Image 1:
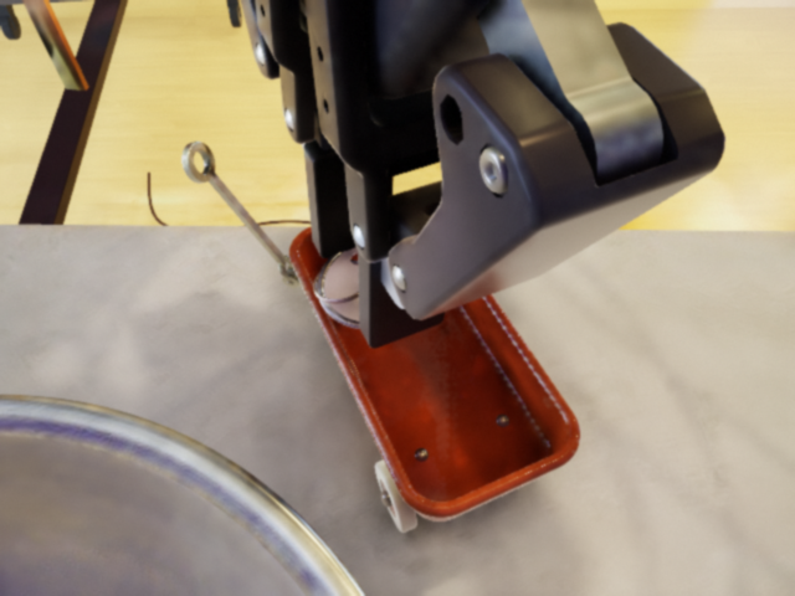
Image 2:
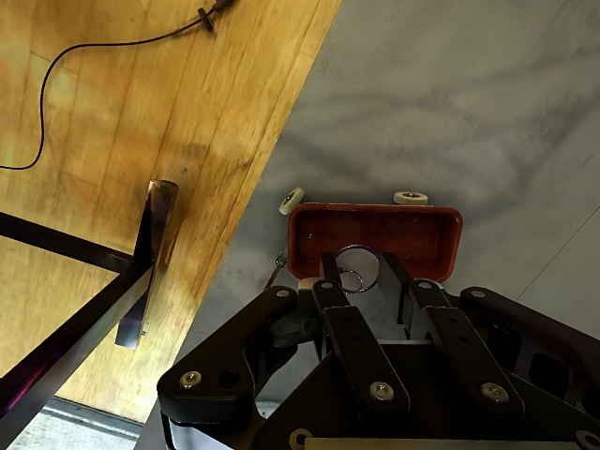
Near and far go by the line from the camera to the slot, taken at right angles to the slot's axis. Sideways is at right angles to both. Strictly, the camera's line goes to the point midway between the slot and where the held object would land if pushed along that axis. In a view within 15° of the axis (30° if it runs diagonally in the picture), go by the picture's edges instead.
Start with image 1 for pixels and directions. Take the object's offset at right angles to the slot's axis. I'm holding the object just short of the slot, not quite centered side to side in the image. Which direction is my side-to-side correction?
Rightward.

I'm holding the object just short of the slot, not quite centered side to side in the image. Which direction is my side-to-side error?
Leftward.

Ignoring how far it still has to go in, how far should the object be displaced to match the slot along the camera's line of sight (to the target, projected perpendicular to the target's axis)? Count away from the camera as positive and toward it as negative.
-7.9 mm

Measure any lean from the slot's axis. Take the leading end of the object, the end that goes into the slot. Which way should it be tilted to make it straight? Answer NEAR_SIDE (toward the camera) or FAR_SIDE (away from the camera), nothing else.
NEAR_SIDE

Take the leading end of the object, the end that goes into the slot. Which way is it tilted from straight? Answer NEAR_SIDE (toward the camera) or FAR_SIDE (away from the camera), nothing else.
FAR_SIDE
